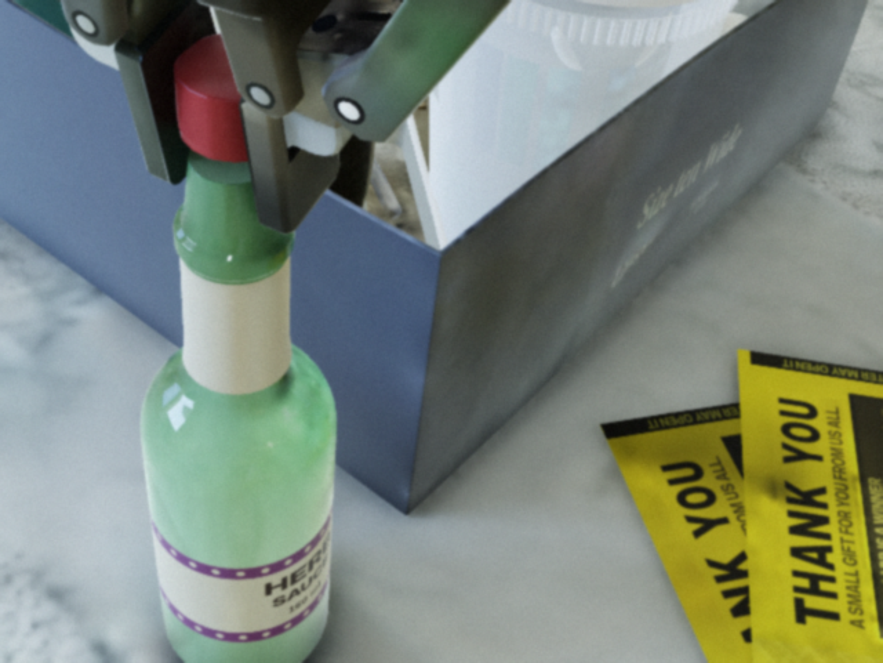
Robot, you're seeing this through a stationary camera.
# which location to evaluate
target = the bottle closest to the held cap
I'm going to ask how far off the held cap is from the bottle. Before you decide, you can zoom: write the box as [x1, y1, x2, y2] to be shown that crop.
[150, 40, 320, 210]
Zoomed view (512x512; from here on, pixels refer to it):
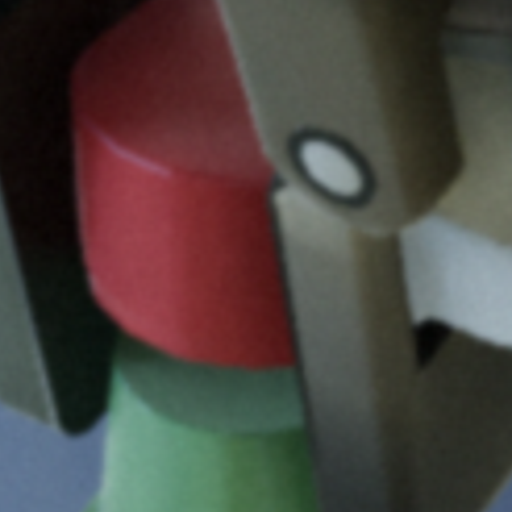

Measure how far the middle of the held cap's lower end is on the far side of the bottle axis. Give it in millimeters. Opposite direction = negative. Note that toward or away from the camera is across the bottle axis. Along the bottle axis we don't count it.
1.6

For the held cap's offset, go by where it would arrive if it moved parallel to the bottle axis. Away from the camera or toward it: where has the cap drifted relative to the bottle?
Away from it
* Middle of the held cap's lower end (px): x=264, y=261
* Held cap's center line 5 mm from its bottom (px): x=262, y=199
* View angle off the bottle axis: 52°
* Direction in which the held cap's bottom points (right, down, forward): [-0.10, 0.69, 0.71]
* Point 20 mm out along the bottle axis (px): x=239, y=100
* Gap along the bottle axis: 6.2 mm
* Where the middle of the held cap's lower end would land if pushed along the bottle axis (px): x=266, y=336
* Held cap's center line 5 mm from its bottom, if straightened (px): x=262, y=199
